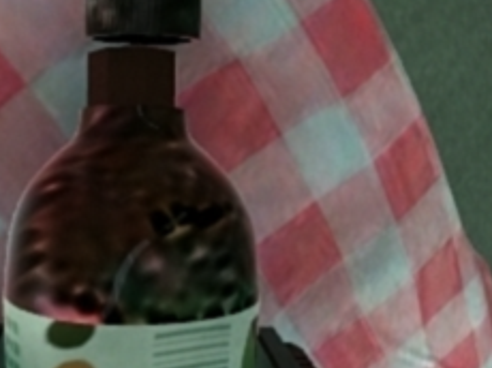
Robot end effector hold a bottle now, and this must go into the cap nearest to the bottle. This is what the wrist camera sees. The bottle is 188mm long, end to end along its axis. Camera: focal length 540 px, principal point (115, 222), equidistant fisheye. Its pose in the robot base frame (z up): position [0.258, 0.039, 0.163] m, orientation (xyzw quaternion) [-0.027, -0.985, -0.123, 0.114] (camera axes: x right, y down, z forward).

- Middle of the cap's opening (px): (142, 39)
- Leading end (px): (133, 55)
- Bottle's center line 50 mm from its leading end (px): (131, 251)
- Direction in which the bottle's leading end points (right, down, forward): [0.01, -0.99, -0.10]
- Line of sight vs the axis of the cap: 84 degrees
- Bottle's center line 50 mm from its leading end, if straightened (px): (129, 246)
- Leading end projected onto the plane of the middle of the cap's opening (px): (133, 41)
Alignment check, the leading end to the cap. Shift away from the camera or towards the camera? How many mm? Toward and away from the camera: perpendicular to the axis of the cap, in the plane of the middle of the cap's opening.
Can't tell exactly from this view: somewhere between 10.0 mm towards and 13.0 mm away. A closer look or another angle would help.
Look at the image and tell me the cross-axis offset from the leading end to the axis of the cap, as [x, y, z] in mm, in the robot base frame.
[-0.9, 0.0, 5.0]
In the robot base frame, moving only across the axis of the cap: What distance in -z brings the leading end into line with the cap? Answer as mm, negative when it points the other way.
-5.0
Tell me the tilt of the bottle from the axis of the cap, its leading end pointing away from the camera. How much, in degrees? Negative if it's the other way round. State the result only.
8
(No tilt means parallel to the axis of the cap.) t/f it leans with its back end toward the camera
true
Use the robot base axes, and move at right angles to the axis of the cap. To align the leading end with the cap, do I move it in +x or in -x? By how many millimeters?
-x, 0.9 mm
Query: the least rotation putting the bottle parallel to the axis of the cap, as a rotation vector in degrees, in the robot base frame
[-8, 0, 1]
